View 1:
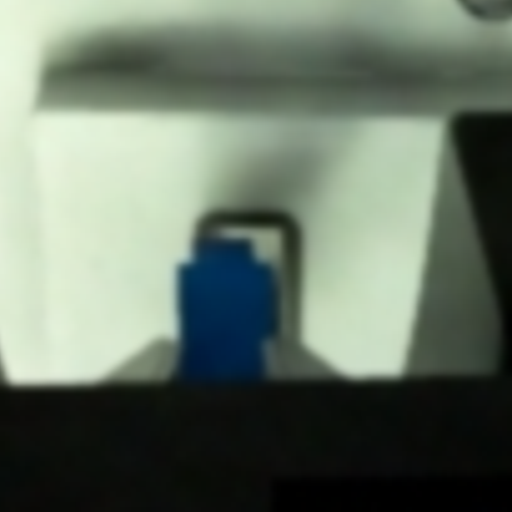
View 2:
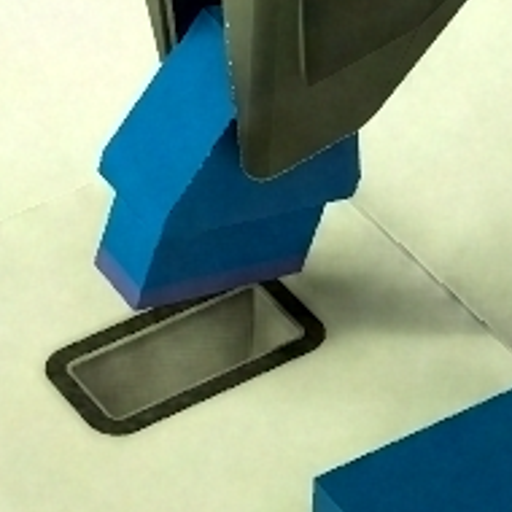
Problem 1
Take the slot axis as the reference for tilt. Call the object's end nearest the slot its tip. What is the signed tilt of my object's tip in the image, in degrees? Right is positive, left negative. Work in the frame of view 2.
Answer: -13.7°

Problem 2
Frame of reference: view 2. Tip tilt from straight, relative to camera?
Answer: 4.0° toward the camera.

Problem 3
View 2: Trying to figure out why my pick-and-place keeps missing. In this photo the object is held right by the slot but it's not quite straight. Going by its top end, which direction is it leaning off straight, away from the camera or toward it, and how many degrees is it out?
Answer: Away from the camera, 4.0°

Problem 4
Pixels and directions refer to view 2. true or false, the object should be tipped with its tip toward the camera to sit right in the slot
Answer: false

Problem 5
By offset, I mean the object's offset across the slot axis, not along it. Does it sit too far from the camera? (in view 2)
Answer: Yes.

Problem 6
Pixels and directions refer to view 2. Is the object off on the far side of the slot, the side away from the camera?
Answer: Yes

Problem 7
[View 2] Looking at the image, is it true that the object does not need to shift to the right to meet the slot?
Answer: Yes

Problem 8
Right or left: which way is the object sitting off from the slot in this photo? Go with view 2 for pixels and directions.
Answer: right

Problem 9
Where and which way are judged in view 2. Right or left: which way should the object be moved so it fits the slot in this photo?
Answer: left
